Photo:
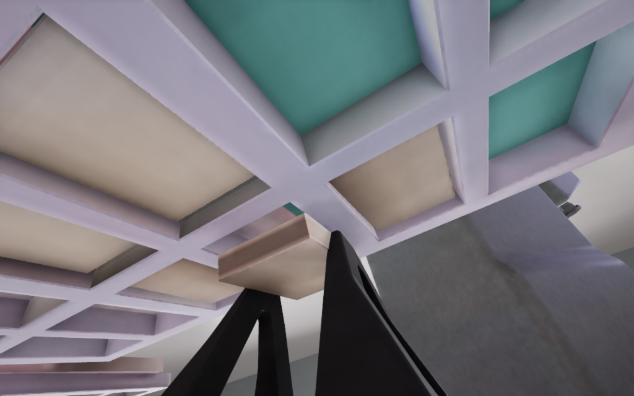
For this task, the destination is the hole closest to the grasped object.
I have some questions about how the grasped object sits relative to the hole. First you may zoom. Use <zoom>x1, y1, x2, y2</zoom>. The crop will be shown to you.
<zoom>130, 40, 450, 360</zoom>
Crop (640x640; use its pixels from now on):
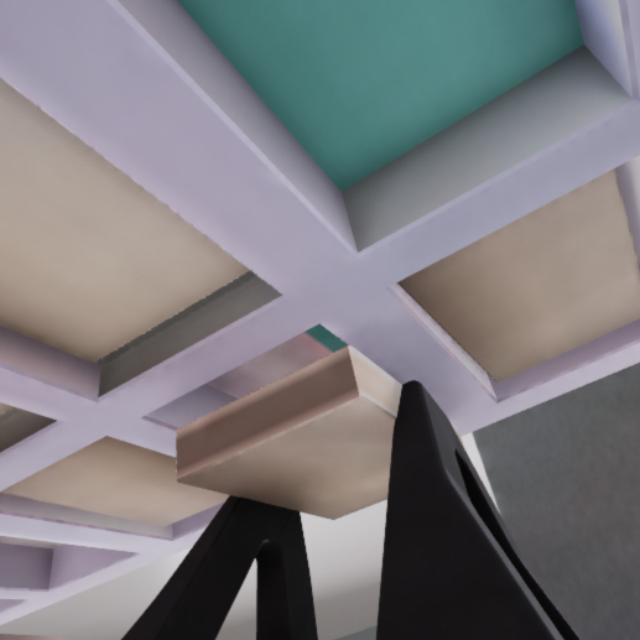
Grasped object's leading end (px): (335, 427)
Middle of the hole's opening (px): (316, 419)
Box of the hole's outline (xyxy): [142, 323, 448, 479]
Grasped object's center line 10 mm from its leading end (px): (344, 473)
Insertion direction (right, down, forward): [-0.21, -0.78, 0.58]
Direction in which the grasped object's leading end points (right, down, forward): [-0.22, -0.80, 0.56]
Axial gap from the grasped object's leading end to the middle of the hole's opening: 3.8 mm
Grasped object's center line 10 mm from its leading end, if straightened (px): (344, 473)
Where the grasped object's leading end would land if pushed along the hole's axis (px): (332, 411)
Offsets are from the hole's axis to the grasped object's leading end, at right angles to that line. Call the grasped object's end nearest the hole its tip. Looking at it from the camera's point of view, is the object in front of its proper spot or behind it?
front
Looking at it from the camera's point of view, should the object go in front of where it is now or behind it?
behind
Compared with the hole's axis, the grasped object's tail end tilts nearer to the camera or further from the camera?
Further
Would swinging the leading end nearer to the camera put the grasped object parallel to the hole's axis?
No
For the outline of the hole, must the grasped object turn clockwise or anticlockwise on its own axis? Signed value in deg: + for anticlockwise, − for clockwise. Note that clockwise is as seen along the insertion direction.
1
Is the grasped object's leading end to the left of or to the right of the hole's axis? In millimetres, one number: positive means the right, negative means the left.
3.7
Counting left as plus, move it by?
3.7 mm
